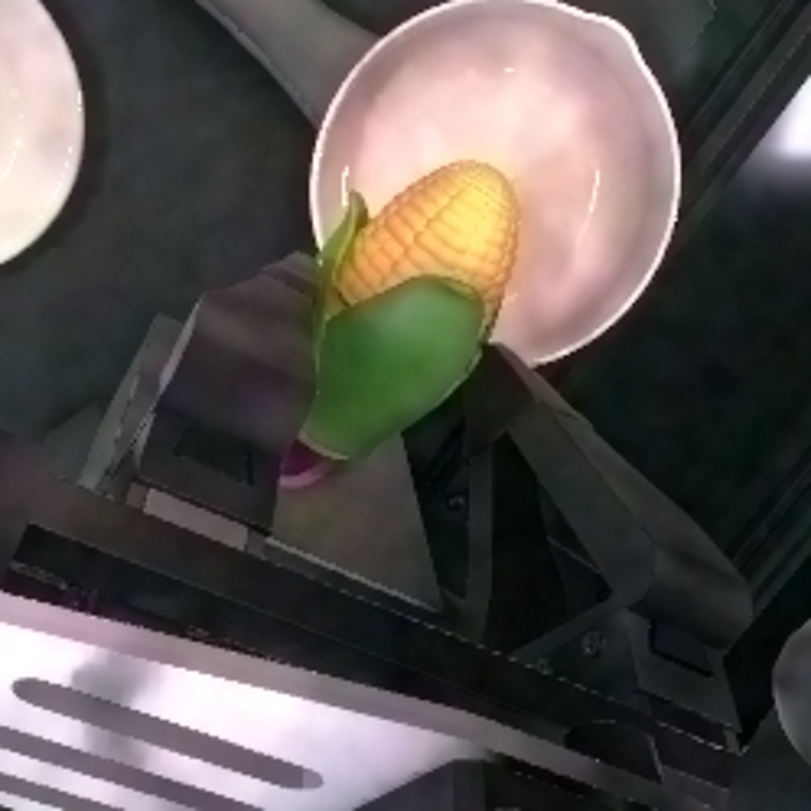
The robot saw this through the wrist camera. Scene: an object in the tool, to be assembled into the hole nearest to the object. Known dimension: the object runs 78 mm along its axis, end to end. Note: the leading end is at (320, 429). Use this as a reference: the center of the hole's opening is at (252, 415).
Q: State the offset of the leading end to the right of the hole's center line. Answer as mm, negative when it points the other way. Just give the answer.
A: 17.1
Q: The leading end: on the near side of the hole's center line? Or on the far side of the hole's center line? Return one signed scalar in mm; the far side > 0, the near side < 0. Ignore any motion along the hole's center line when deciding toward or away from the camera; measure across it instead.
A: -2.6
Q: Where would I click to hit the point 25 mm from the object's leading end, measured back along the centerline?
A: (370, 356)
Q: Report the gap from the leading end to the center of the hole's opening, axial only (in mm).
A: 9.0
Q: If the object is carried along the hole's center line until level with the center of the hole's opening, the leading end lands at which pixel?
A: (303, 454)
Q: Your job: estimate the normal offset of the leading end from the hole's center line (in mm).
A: 17.3
